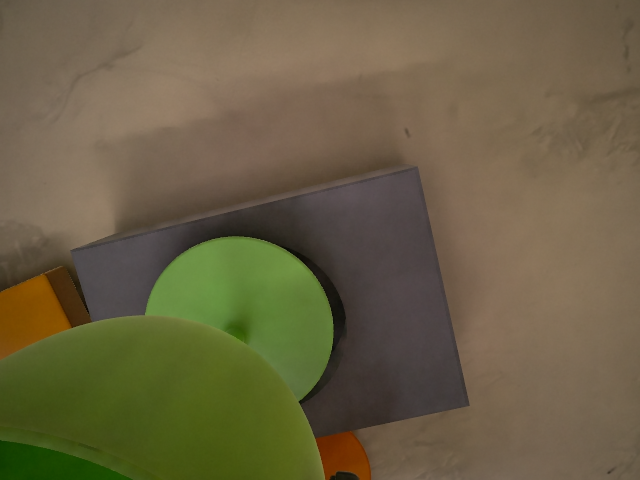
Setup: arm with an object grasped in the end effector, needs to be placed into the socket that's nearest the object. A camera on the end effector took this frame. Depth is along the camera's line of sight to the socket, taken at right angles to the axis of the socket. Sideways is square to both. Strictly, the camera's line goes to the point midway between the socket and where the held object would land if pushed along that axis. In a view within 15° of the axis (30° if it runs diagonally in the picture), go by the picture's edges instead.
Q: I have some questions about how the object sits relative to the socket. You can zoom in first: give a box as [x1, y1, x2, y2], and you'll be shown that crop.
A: [100, 80, 490, 470]
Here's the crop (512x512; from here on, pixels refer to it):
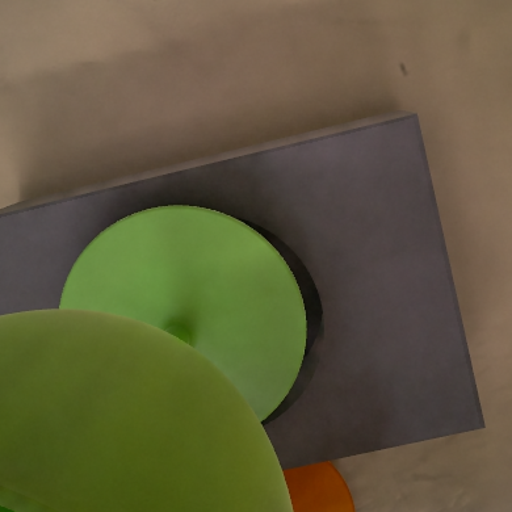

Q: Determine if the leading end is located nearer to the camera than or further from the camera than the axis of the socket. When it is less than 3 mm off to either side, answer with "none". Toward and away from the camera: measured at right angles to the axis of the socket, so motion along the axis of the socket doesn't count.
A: Nearer

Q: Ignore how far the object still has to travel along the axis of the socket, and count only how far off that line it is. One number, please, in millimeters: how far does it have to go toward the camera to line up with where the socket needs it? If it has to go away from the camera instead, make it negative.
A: -3.9 mm

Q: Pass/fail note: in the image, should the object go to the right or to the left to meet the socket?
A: To the right

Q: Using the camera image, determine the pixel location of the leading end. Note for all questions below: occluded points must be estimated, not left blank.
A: (182, 327)

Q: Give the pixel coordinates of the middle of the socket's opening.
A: (207, 328)

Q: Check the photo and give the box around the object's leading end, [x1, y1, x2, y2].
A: [60, 205, 306, 444]

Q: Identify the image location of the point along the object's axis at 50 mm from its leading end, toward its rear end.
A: (146, 390)

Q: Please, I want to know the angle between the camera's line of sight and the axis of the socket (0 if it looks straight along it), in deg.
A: 19.2 degrees

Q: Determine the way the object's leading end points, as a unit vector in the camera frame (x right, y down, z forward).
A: [0.04, -0.15, 0.99]

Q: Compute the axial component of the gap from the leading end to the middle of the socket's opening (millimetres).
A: 21.1 mm

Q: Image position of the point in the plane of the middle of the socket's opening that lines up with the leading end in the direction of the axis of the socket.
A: (193, 308)
